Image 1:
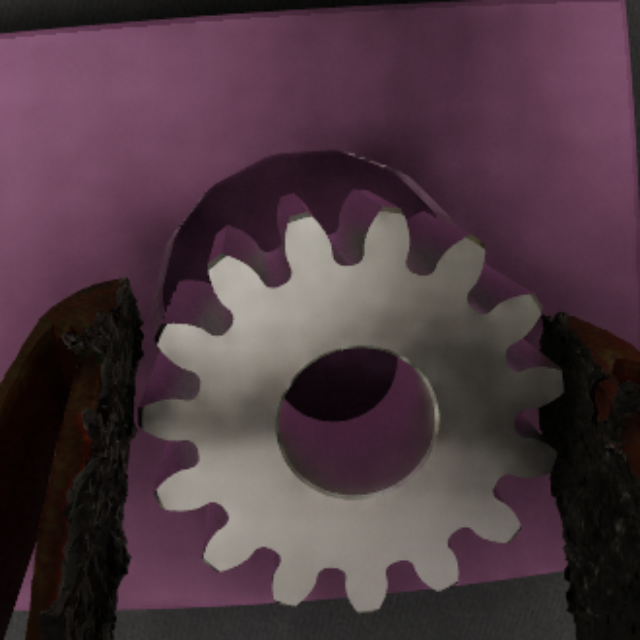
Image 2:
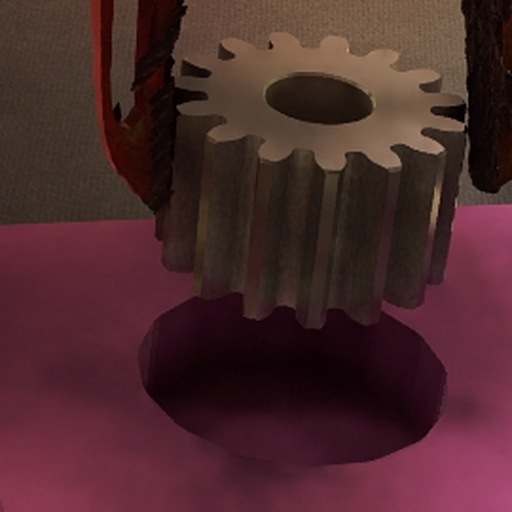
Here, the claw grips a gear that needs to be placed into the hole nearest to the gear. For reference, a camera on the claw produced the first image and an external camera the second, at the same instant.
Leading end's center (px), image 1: (334, 361)
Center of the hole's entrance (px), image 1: (317, 315)
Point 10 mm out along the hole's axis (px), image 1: (321, 328)
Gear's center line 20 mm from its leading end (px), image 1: (352, 409)
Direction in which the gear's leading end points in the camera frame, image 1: [-0.05, -0.05, 1.00]
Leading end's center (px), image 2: (301, 250)
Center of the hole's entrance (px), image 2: (294, 370)
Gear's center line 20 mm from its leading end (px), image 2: (315, 128)
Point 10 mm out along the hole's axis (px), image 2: (302, 314)
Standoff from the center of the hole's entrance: 19.7 mm
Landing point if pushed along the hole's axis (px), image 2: (285, 362)
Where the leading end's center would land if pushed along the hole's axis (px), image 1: (324, 329)
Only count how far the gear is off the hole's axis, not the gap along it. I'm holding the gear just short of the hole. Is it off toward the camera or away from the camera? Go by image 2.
It's off away from the camera.
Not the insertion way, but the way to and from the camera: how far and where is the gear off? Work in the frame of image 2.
1.7 mm too far from the camera
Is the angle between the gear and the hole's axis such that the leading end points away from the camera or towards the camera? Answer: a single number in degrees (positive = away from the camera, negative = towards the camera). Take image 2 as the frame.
-1
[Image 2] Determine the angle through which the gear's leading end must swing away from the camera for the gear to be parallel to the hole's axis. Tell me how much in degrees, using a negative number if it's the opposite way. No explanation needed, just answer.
1
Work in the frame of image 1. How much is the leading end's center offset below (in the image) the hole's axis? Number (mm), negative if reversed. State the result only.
2.1
